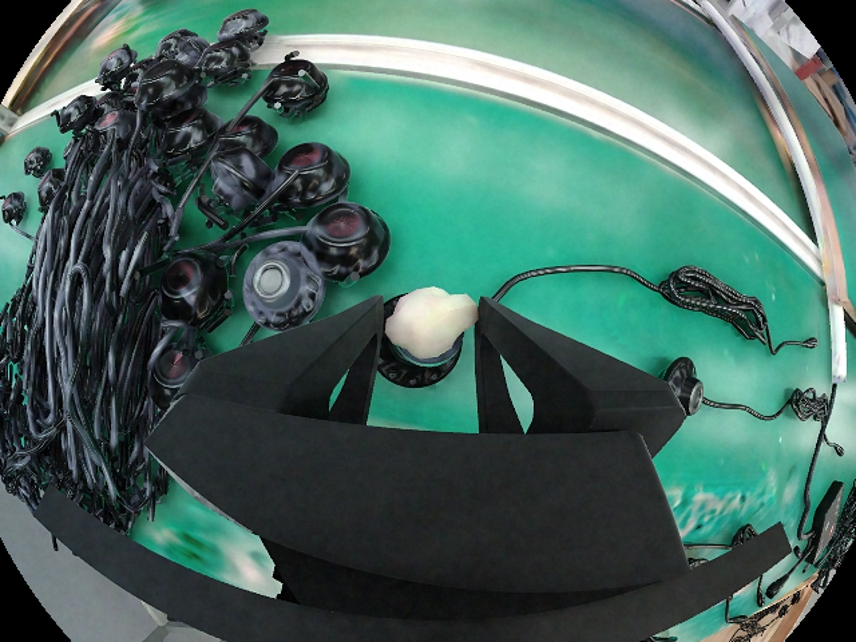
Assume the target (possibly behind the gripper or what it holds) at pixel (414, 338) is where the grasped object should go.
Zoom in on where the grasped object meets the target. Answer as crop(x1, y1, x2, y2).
crop(380, 240, 520, 380)
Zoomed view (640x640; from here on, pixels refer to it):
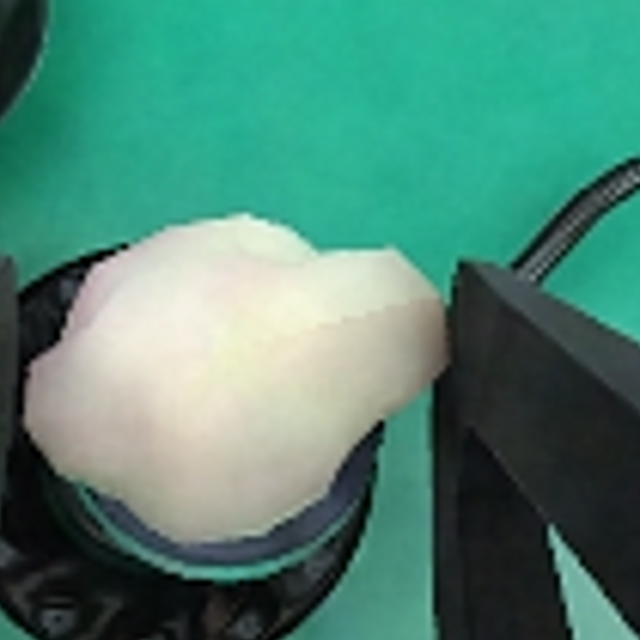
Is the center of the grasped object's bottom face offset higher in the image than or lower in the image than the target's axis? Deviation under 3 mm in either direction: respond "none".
none
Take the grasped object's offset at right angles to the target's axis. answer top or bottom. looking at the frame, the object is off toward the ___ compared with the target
top
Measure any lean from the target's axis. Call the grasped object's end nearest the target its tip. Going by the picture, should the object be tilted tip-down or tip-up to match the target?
tip-up
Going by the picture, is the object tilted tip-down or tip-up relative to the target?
tip-down
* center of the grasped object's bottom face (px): x=221, y=424
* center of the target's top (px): x=157, y=451
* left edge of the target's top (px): x=47, y=451
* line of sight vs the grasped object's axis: 15°
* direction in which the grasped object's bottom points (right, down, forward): [-0.03, 0.29, 0.96]
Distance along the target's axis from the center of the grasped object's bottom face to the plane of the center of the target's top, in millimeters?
Unclear when looking along the axis: about 1 to 15 mm. A look from the side would help.
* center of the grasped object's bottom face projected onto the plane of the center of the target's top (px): x=217, y=431
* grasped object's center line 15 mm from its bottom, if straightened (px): x=229, y=409
